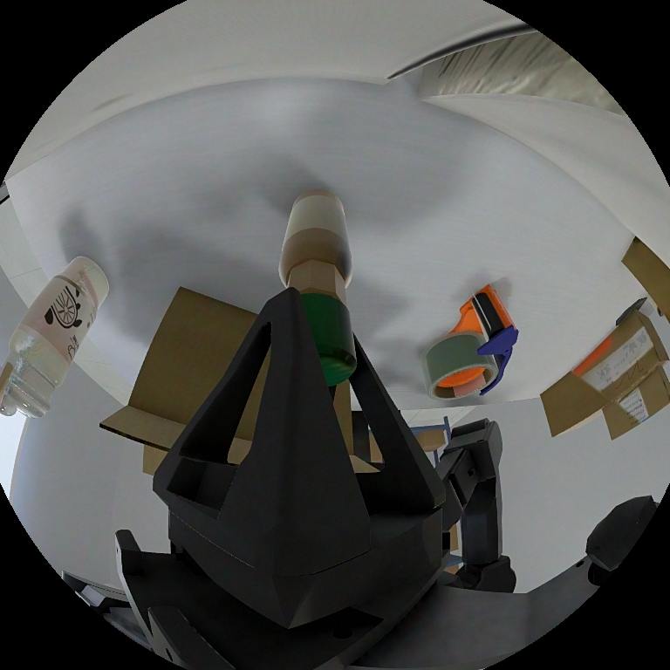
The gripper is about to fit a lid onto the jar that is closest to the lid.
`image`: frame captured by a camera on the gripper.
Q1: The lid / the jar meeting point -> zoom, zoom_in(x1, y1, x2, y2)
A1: zoom_in(250, 260, 360, 370)
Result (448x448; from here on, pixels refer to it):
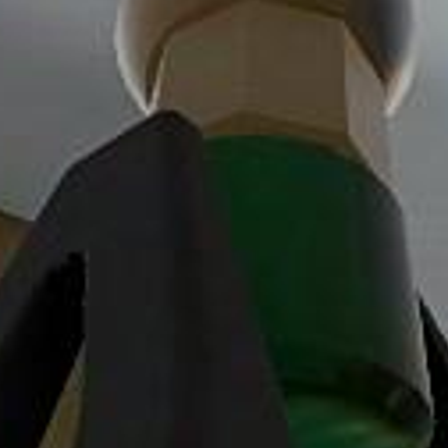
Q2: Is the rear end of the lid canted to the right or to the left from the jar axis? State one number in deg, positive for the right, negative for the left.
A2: 3
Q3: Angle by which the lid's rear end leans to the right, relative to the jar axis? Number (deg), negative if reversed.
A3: 3
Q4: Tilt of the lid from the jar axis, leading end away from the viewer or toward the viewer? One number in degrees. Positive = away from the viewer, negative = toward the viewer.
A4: -4
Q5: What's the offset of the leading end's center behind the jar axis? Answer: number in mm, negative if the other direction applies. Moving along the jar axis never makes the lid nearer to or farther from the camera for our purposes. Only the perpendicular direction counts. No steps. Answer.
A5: -0.3
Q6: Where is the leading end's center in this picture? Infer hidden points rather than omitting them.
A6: [249, 248]
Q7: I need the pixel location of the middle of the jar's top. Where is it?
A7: [260, 213]
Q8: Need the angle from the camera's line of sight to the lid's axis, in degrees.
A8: 52
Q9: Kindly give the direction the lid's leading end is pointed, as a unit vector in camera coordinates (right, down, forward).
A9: [-0.07, -0.82, 0.56]
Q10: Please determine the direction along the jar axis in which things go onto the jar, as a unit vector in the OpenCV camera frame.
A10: [-0.02, -0.78, 0.63]
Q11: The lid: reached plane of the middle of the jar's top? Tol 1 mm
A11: No
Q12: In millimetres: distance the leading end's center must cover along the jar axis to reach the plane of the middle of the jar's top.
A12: 5.1 mm
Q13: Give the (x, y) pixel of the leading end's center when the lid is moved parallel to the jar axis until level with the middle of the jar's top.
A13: [251, 210]
